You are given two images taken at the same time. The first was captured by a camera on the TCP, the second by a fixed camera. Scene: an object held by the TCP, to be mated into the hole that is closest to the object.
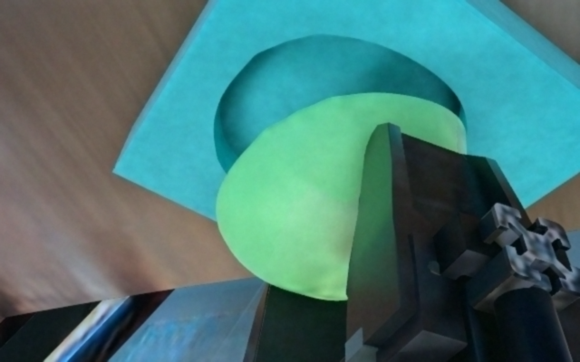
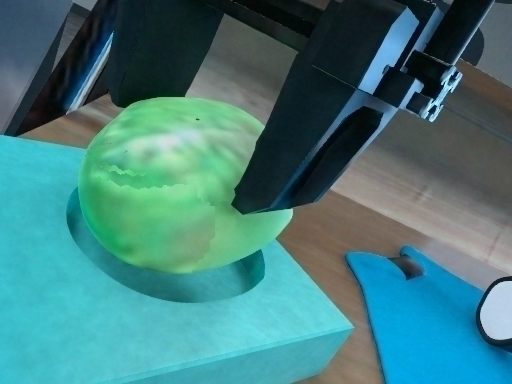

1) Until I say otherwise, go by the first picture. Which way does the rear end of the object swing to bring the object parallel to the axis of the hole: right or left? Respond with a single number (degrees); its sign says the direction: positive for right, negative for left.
-20
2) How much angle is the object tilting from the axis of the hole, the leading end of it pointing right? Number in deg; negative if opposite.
-20
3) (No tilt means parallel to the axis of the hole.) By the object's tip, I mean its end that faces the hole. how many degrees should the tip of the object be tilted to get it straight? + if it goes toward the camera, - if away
-11°
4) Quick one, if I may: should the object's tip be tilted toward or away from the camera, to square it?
Away
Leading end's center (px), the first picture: [340, 179]
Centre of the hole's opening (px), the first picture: [336, 144]
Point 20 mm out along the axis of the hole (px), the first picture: [336, 196]
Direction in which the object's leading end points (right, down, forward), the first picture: [-0.29, -0.76, 0.58]
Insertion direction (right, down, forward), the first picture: [0.06, -0.69, 0.72]
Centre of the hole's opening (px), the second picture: [172, 229]
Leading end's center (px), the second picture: [189, 194]
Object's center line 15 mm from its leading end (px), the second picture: [193, 154]
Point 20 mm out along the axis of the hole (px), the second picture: [197, 178]
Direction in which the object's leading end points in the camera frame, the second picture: [-0.17, 0.76, 0.62]
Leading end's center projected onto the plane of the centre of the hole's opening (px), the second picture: [172, 231]
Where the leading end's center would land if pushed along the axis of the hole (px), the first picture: [340, 143]
